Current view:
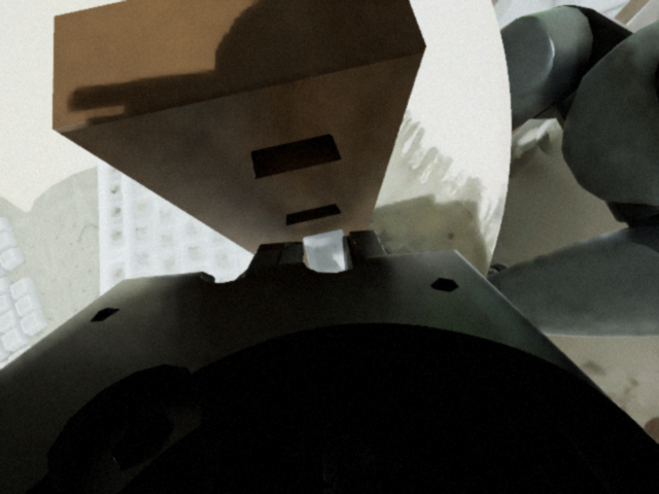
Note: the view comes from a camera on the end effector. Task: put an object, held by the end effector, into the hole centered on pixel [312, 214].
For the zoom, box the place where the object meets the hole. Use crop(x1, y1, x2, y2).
crop(250, 170, 360, 280)
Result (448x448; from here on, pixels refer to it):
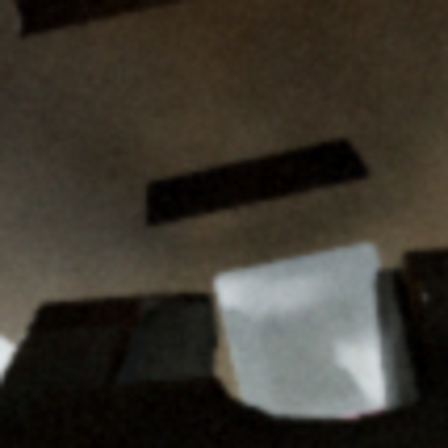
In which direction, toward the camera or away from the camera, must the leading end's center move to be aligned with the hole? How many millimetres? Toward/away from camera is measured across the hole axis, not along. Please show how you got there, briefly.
Leading end at [294, 263], hole at [253, 182]
Gap along the axis ≈ 3.8 mm
Pushed straight in, it lands at [285, 225]
Its miss has a component of 49.1 px away from the camera
Scale that way ≈ 3.69 px/mm
Offset = 49.1 / 3.69 = 13.3 mm
Final answer: 13.3 mm toward
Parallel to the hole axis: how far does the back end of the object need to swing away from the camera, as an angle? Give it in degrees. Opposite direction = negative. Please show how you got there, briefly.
If it were straight, the object would be seen about 74° from end-on
It's seen about 100° from end-on
Its back end leans 100 - 74 = 26° away from the camera, so its leading end points toward the camera
Final answer: -26
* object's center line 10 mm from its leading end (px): [316, 363]
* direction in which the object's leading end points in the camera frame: [-0.21, -0.95, -0.21]
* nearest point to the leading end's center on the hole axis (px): [263, 224]
